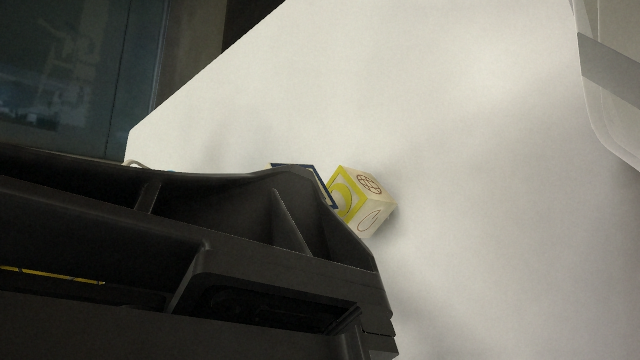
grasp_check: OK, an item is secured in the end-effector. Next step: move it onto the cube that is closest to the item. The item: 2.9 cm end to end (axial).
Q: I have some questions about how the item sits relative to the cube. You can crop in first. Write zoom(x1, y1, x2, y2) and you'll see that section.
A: zoom(270, 120, 440, 290)
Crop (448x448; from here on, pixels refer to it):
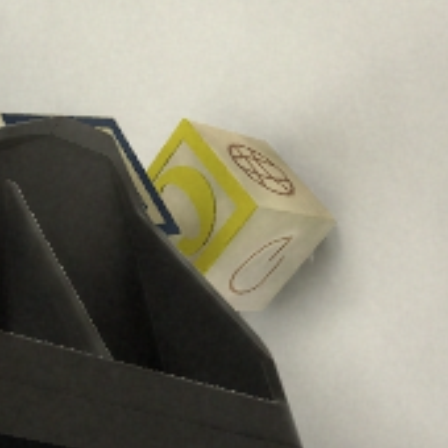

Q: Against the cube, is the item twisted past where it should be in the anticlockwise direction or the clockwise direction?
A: clockwise

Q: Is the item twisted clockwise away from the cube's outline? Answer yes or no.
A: Yes

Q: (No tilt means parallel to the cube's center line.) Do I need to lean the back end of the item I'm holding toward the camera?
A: No.

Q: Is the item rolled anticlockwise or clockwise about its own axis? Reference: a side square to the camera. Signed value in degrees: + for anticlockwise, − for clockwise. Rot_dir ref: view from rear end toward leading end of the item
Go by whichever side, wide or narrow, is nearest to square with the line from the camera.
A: 32

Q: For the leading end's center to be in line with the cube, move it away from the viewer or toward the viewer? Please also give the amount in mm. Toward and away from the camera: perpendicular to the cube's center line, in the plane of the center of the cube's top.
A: Toward, 1.2 mm

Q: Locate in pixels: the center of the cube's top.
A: (179, 210)

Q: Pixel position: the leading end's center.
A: (106, 217)

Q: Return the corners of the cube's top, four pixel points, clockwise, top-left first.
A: (183, 116), (256, 206), (175, 309), (114, 214)

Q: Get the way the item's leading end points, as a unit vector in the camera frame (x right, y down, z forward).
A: [0.68, -0.01, 0.73]

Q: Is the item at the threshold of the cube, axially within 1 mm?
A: No

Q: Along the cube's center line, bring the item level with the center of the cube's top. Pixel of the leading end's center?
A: (172, 227)
